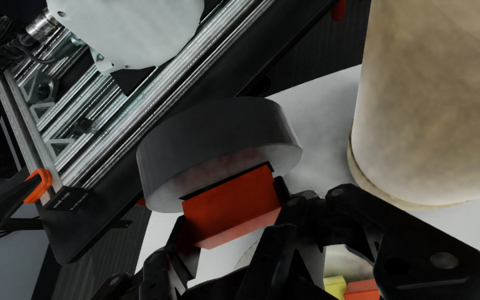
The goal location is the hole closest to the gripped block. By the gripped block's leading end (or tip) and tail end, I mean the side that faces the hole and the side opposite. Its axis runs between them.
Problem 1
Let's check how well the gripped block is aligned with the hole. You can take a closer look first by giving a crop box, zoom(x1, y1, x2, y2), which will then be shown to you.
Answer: zoom(110, 90, 300, 280)
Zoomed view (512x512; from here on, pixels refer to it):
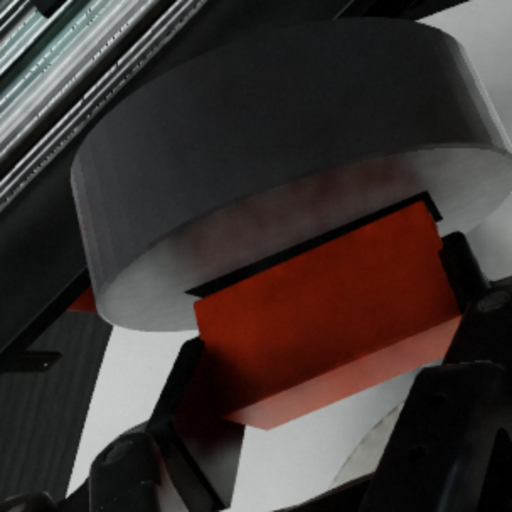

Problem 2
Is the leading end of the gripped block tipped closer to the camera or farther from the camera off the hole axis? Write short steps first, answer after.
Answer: If it were straight, the gripped block would be seen about 76° from end-on
It's seen about 66° from end-on
Its tail end leans 76 - 66 = 10° closer to the camera, so its leading end points farther from the camera
Answer: farther

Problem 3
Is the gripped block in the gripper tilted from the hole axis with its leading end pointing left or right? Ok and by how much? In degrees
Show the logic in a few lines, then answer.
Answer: Leading end at (323, 268)
20 mm back along its center line: (348, 344)
If it were straight, that would be at (350, 347)
The difference has a component of 0.6 px left
At about 4.32 px/mm, that's 0.6 / 4.32 = 0.1 mm
Its tail end leans asin(0.1 / 20) = 0° that way
Answer: 0°

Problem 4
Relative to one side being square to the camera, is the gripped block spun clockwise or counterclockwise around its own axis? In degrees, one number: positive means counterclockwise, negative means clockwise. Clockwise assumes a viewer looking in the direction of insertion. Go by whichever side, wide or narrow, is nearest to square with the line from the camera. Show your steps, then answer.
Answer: Across its leading end, its midline runs from (217, 315) to (434, 219)
Square to the camera, that would run from (207, 308) to (436, 230)
So it's rolled about 13° counterclockwise
Answer: 13

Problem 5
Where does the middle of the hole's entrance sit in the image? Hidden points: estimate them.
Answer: (320, 254)

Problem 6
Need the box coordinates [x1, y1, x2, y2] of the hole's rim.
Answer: [182, 190, 443, 306]

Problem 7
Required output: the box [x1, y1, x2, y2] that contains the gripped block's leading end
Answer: [190, 197, 444, 328]

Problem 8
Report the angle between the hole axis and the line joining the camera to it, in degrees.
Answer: 75

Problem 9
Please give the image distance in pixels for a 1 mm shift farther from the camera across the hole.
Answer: 1.1

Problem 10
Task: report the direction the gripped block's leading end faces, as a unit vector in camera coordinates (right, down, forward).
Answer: [-0.31, -0.80, 0.52]

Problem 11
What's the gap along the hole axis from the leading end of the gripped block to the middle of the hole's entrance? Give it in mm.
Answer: 4.4 mm

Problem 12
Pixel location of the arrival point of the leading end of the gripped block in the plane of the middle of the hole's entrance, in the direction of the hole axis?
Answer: (318, 252)
